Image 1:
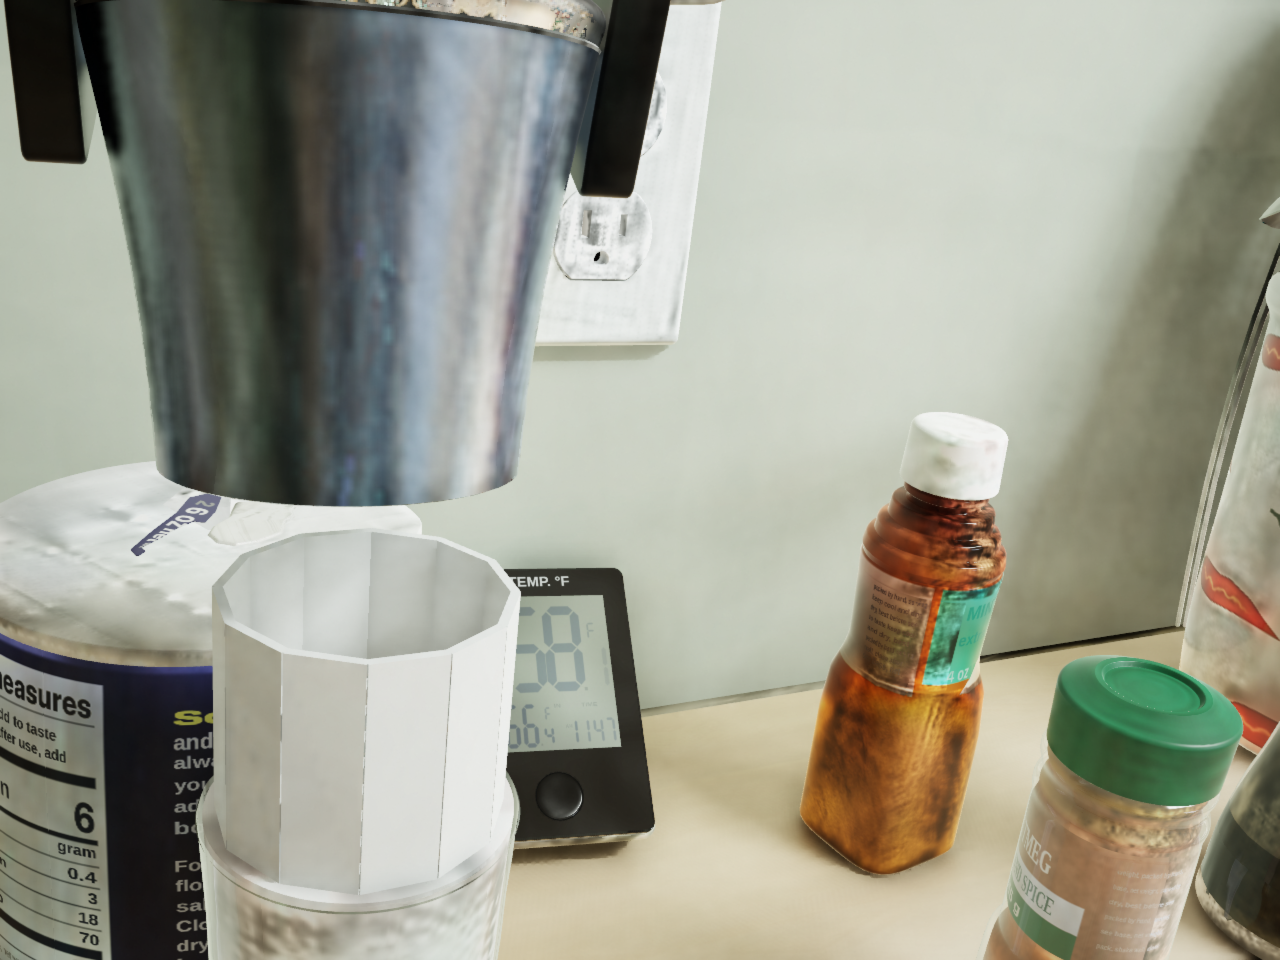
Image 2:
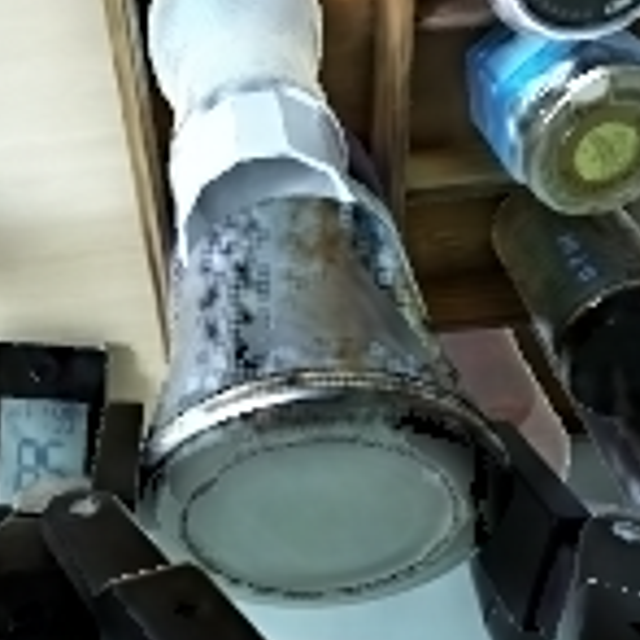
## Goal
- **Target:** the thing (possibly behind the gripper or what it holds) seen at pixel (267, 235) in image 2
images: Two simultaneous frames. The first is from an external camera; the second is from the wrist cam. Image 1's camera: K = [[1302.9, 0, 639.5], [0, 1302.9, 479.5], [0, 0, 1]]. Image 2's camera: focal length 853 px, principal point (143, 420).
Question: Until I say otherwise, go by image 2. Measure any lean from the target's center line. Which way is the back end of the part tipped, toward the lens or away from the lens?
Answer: Away from the lens
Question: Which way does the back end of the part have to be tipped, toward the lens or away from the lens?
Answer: Toward the lens
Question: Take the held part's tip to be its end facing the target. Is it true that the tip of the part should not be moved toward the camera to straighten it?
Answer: Yes
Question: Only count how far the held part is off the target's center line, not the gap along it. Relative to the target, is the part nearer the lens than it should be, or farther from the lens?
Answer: Farther
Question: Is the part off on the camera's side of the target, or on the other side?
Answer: the other side
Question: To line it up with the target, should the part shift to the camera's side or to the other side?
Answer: the camera's side
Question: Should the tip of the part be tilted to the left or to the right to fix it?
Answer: The tip should be tilted to the left.
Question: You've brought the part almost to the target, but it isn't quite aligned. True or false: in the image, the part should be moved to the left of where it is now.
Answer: True
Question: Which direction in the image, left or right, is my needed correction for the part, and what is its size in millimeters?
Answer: Left, 3.0 mm
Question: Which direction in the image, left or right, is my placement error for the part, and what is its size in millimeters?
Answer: Right, 3.0 mm
